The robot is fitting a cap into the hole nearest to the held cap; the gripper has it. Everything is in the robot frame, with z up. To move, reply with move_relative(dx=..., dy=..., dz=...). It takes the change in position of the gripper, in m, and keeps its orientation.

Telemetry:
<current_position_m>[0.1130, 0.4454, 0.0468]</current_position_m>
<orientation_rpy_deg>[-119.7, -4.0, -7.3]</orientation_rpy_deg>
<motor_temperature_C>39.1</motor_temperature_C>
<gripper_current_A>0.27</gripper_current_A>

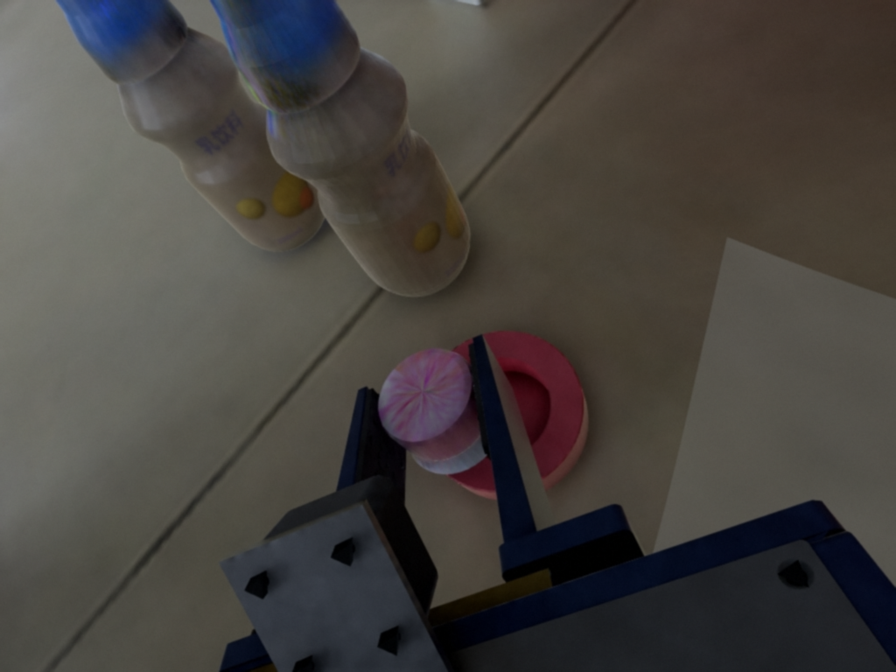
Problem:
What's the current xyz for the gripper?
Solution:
[0.1130, 0.4454, 0.0468]
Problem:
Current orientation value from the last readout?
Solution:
[-119.7, -4.0, -7.3]
